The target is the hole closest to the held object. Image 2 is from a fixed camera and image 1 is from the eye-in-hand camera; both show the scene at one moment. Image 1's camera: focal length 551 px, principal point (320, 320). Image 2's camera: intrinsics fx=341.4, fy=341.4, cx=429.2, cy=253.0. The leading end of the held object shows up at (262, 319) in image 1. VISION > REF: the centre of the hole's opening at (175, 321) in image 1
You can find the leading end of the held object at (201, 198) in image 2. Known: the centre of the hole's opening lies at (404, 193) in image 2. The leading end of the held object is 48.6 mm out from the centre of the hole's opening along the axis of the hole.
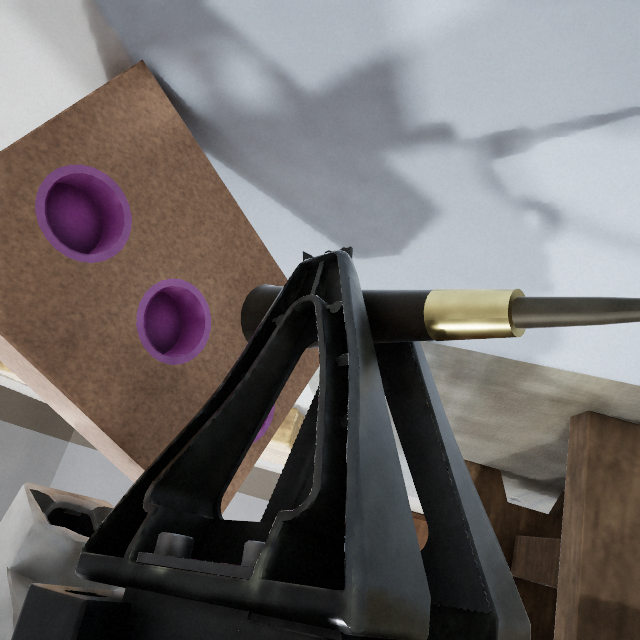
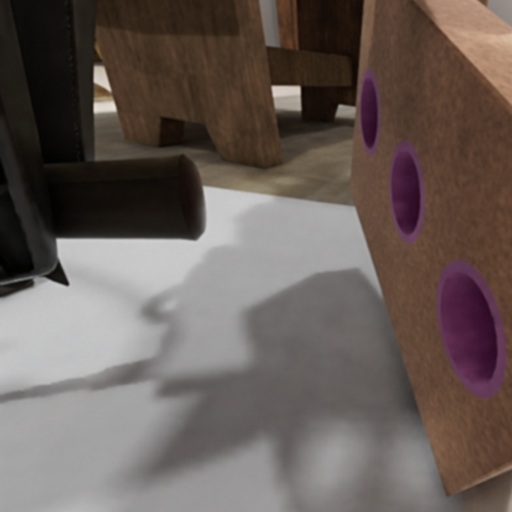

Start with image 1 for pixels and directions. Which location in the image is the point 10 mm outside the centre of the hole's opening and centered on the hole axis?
(193, 320)
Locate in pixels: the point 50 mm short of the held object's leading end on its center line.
(420, 315)
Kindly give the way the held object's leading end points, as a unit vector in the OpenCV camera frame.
[-0.73, 0.02, 0.68]
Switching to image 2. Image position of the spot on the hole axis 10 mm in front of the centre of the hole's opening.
(370, 195)
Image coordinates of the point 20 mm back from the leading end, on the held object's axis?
(81, 201)
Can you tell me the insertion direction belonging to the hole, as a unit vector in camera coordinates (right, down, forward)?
[0.91, -0.11, 0.39]
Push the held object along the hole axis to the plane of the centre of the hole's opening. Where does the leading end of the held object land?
(409, 189)
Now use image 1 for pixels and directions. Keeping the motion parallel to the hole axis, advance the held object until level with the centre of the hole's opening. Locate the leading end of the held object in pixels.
(164, 323)
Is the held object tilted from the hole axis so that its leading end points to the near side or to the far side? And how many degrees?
far side, 1 degree
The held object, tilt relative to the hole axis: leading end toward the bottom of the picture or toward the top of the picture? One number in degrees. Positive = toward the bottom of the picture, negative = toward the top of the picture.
-1
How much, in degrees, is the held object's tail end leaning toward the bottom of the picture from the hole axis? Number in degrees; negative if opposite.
1
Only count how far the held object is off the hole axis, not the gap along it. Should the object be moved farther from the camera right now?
Yes
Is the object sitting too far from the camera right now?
No
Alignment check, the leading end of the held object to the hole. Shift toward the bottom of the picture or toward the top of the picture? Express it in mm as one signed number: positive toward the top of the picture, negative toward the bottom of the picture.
0.4
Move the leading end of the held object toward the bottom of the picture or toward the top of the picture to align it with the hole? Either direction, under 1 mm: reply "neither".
neither
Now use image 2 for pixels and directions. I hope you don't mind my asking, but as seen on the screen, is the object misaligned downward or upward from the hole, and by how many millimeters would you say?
Upward, 1.0 mm
